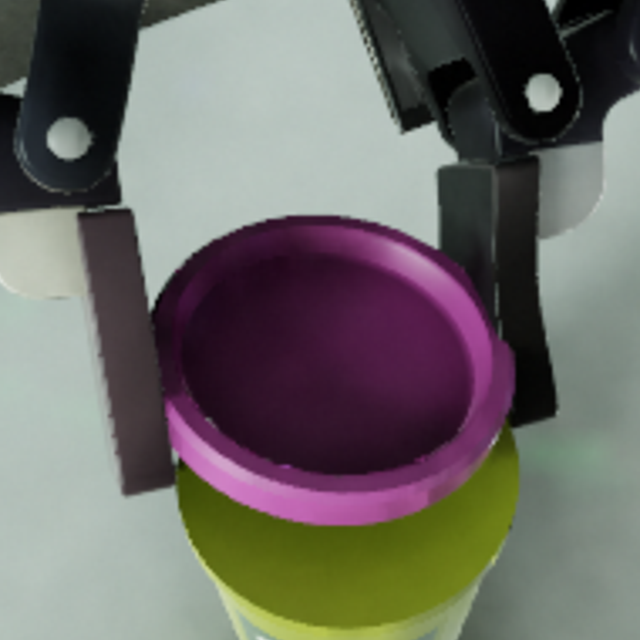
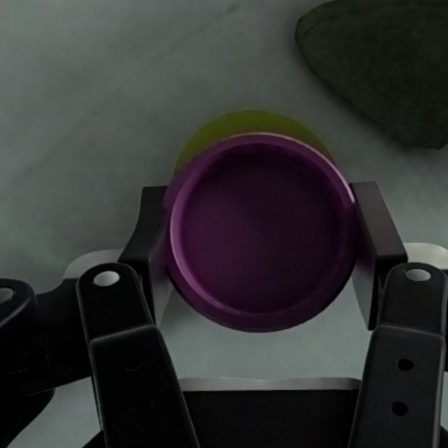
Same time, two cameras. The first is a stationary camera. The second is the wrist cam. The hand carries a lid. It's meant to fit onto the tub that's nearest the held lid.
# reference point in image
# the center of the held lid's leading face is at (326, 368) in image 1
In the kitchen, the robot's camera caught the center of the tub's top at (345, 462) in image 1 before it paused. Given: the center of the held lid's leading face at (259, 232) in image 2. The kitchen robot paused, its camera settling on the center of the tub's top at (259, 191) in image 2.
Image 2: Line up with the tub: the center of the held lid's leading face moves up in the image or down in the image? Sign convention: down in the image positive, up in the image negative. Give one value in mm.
-12.3

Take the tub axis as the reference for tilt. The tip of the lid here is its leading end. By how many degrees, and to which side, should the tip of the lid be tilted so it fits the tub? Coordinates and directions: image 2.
9.6° to the left
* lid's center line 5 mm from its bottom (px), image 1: (329, 345)
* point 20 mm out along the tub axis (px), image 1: (338, 378)
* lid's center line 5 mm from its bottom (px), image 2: (259, 228)
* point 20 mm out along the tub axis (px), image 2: (274, 169)
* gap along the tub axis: 5.2 mm
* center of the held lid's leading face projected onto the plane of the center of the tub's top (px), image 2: (255, 236)
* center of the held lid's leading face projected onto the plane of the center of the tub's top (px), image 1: (328, 389)

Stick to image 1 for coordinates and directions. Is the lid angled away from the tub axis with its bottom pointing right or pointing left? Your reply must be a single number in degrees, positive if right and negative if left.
-9.4

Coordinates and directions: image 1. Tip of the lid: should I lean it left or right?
Right.

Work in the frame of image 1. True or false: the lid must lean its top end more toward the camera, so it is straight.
True

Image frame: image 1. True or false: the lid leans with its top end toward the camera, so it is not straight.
False

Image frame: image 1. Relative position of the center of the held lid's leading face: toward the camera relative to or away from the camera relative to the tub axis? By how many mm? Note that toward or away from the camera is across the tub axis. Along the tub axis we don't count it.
away, 12.2 mm

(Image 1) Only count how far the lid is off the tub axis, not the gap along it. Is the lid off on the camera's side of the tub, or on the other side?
the other side
